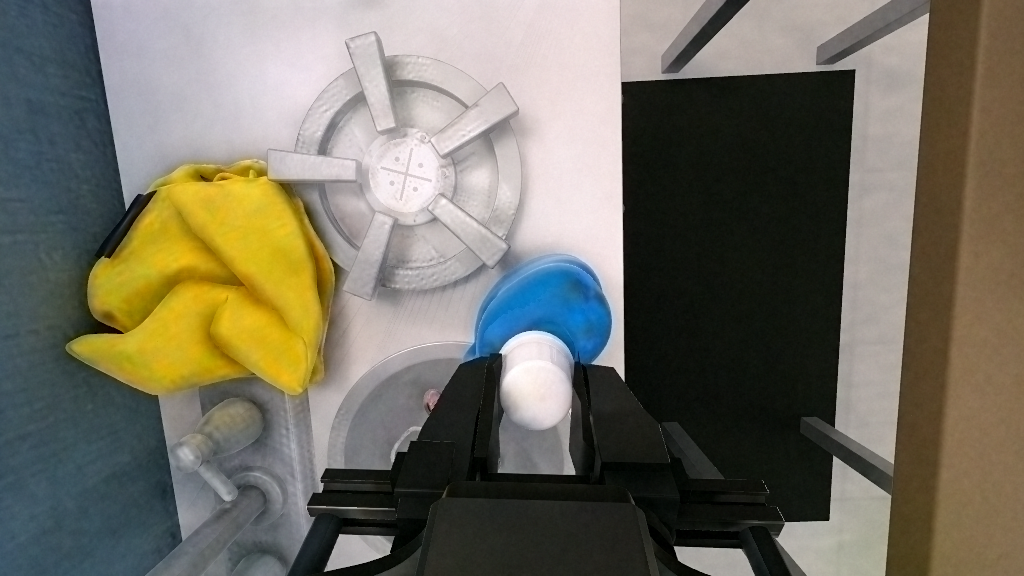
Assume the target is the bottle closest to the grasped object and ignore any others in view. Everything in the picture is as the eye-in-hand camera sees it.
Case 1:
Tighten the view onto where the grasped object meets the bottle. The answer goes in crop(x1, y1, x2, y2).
crop(470, 290, 630, 450)
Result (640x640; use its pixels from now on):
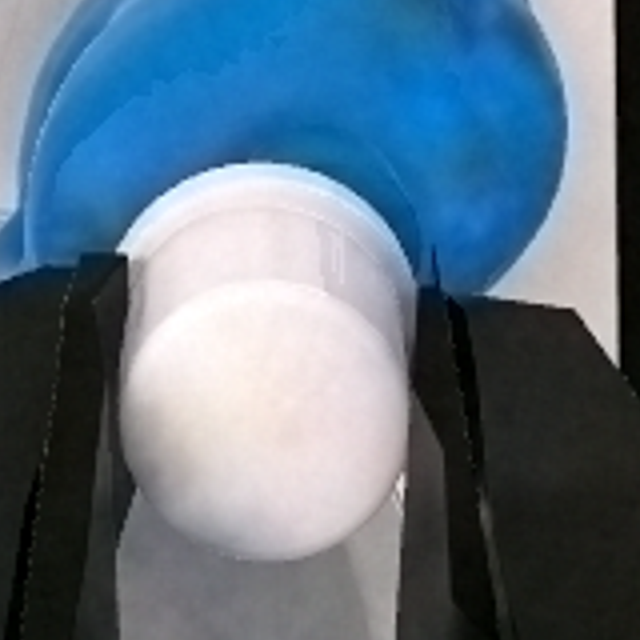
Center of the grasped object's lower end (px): (259, 313)
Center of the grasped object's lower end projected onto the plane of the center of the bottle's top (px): (259, 310)
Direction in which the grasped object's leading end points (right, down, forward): [0.04, -0.13, 0.99]
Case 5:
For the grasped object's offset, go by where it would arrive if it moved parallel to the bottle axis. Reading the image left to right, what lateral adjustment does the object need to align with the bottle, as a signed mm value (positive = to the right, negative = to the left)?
+6.5 mm
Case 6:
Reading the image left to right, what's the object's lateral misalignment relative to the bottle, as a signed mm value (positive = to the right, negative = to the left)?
-6.5 mm
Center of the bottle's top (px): (328, 249)
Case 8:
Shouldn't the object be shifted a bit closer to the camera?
Yes
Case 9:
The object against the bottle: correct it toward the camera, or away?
toward the camera
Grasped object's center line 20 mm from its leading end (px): (264, 407)
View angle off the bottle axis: 17 degrees
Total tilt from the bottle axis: 1 degree
